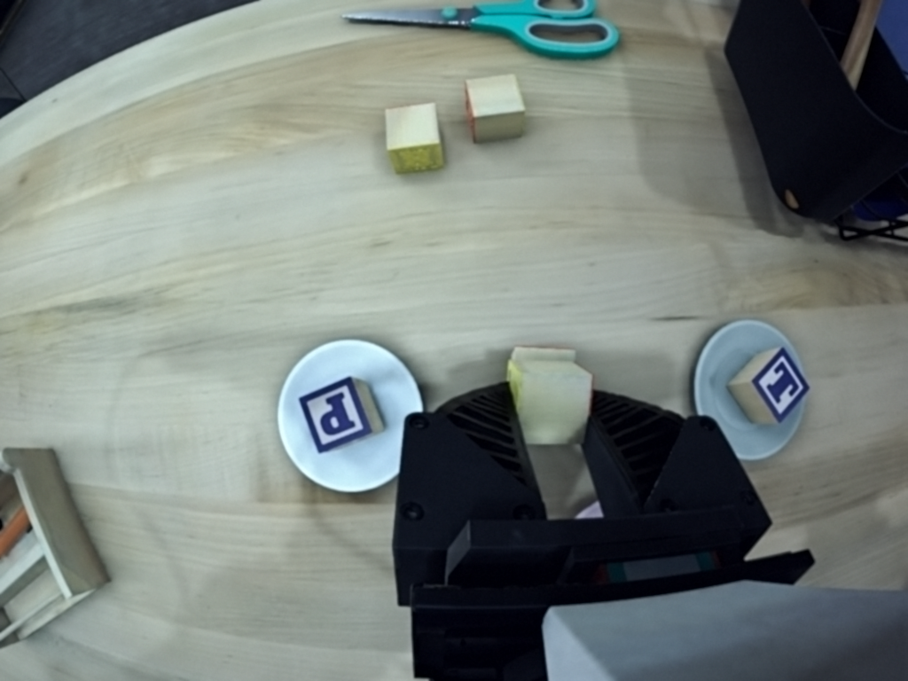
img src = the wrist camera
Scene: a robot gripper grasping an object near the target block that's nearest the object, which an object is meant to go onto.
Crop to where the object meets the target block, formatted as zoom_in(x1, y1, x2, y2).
zoom_in(450, 310, 640, 500)
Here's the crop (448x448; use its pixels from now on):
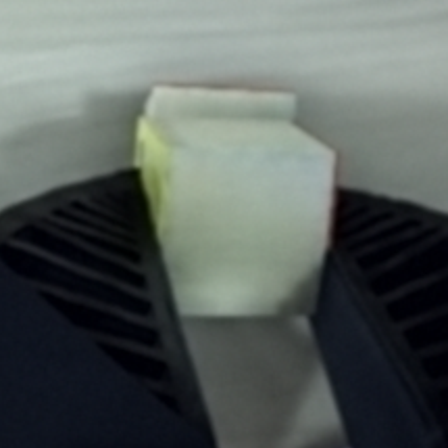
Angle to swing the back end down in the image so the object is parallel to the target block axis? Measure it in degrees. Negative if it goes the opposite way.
-17
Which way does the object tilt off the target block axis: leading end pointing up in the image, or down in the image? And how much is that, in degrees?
17° up
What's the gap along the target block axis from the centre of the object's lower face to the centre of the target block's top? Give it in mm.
Can't tell exactly when looking along the axis: probably 3 to 26 mm. A side view would help.
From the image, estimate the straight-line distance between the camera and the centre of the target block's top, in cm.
21.9 cm
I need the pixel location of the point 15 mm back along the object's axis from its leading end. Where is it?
[228, 213]
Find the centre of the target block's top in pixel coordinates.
[222, 160]
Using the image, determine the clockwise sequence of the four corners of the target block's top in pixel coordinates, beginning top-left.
[153, 81], [296, 88], [291, 240], [145, 234]
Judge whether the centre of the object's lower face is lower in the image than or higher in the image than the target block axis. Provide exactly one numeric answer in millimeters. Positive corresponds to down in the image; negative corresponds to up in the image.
7
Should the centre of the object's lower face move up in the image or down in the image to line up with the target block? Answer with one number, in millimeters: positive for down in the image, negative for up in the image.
-7
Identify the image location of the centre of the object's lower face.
[211, 192]
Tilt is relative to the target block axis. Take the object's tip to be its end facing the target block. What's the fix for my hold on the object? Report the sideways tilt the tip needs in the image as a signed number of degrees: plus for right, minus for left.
5°
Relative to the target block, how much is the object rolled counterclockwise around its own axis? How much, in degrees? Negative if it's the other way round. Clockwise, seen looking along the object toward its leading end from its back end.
1
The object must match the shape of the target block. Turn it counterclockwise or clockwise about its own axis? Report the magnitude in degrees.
1° clockwise
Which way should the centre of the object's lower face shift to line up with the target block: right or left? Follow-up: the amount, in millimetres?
3 mm right
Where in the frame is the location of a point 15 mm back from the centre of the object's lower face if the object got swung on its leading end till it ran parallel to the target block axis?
[221, 188]
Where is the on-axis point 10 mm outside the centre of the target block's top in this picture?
[229, 156]
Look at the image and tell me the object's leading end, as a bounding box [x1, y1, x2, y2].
[129, 115, 292, 265]
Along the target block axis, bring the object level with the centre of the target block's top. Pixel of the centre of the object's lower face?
[207, 194]
